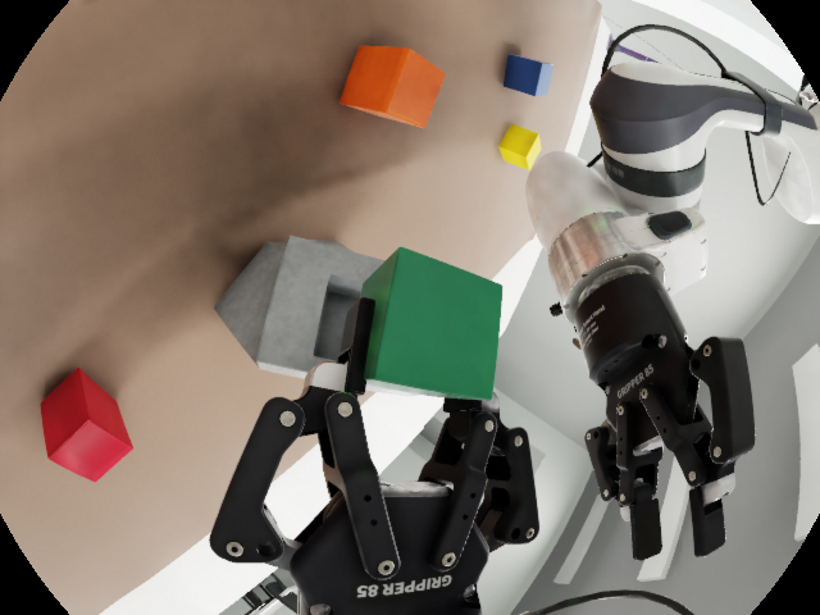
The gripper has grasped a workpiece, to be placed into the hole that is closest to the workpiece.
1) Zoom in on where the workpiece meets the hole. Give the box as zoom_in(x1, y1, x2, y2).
zoom_in(230, 270, 520, 560)
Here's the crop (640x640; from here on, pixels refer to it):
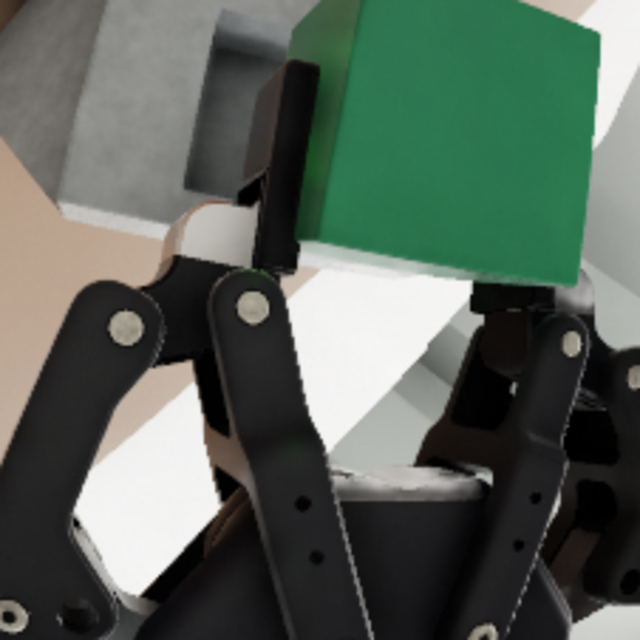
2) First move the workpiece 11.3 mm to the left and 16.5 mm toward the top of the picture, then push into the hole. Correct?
No. Swing the workpiece's rear end 6.0° toward the top of the picture, pivoting on its leading end. Then make that move, and guide it straight in.
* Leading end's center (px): (371, 156)
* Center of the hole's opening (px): (293, 115)
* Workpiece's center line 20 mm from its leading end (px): (409, 145)
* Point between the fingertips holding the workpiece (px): (413, 97)
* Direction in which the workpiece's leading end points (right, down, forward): [-0.41, 0.21, 0.89]
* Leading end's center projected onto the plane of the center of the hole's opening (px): (332, 180)
